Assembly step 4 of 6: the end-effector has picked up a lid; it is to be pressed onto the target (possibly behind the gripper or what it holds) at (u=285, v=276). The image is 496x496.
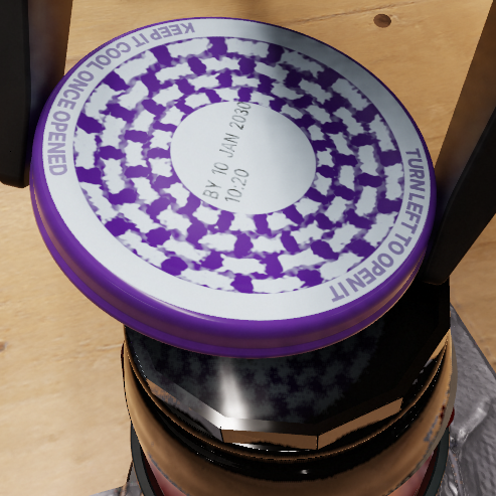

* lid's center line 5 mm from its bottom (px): x=243, y=162
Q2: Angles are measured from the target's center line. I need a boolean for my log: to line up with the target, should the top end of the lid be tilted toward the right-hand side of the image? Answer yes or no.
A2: no
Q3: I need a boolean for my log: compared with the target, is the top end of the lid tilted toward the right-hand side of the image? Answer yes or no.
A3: yes
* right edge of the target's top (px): x=452, y=264
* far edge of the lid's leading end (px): x=231, y=43
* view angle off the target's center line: 32°
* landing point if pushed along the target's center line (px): x=244, y=233
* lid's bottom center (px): x=239, y=181
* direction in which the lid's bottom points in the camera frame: [-0.20, 0.54, 0.82]
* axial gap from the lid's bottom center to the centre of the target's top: 1.56 cm
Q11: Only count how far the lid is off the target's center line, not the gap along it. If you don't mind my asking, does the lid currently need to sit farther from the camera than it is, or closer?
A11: closer
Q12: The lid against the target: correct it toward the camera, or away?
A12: toward the camera
